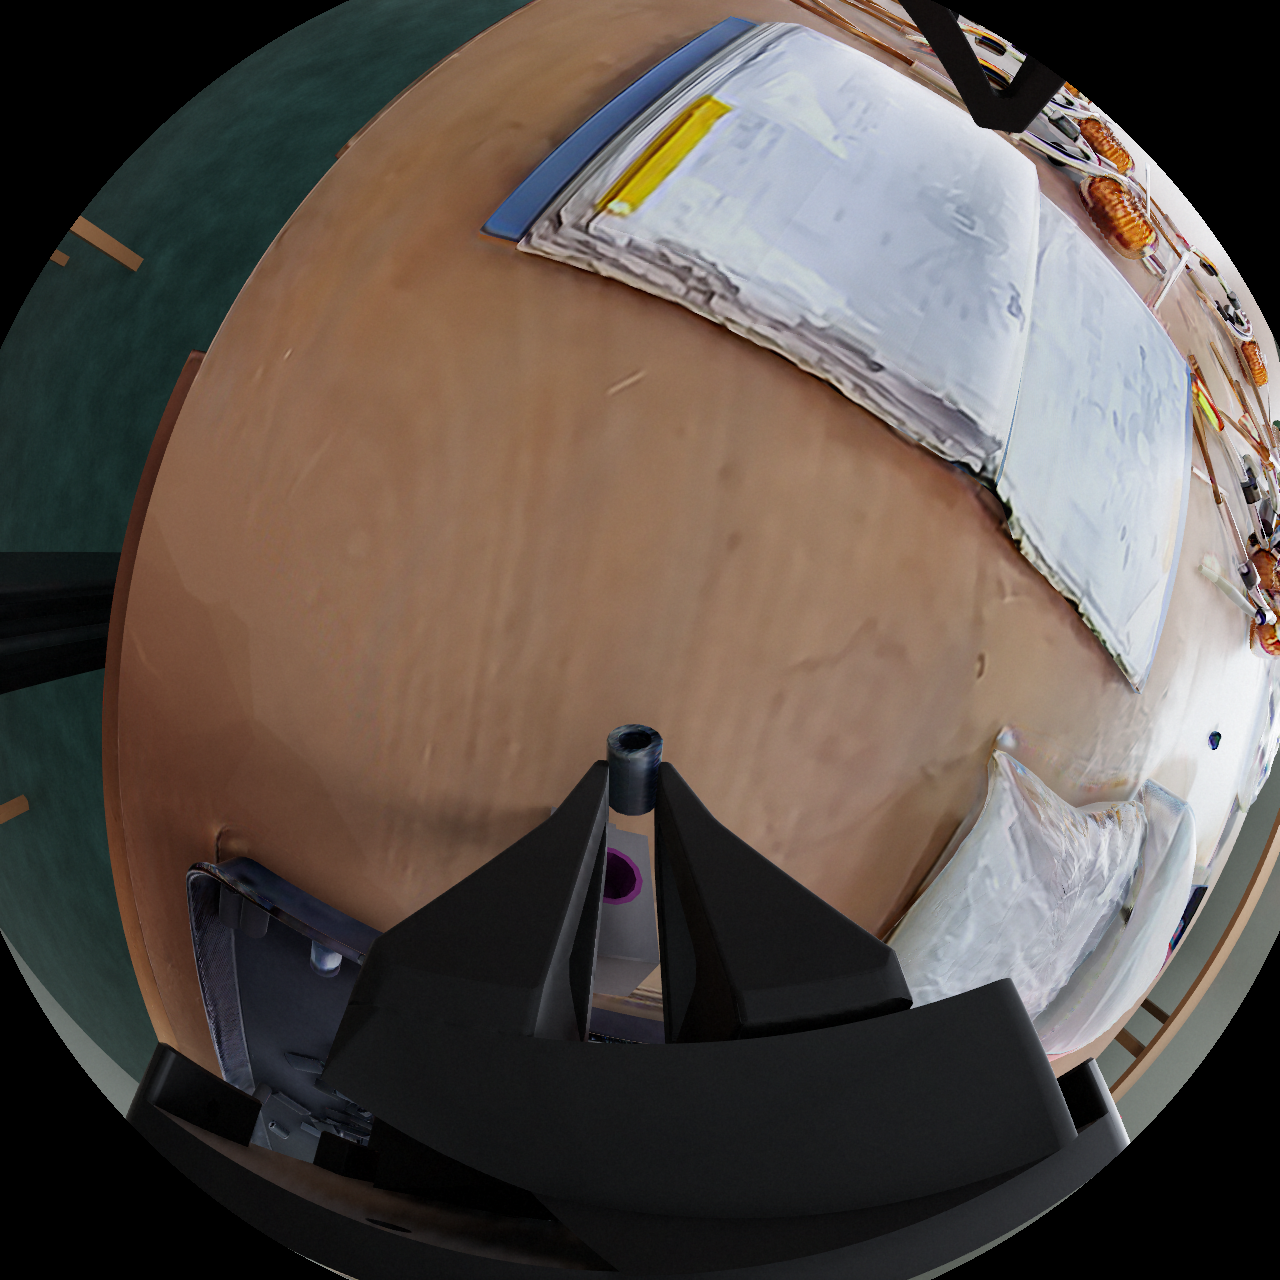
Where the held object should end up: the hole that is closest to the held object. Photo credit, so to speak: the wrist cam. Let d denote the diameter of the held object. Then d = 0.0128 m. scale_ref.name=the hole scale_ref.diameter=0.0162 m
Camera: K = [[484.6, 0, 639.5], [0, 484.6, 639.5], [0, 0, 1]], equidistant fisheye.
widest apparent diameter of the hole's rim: 60 px
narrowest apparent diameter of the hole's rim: 44 px
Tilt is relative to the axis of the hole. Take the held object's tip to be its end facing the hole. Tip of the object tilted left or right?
Right
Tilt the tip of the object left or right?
Left
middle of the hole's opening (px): [607, 874]
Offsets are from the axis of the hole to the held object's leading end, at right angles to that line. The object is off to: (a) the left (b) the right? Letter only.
a
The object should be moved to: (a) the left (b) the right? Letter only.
b
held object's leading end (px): [632, 799]
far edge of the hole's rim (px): [617, 855]
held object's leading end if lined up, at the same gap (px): [639, 818]
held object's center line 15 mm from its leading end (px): [634, 751]
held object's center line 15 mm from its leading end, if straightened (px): [655, 754]
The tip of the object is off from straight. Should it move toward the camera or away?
toward
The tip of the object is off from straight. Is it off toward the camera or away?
away
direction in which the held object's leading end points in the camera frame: [-0.04, 0.91, 0.41]
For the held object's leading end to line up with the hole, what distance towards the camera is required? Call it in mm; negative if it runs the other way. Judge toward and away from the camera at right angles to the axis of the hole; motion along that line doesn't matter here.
5
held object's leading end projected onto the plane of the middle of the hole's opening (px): [602, 855]
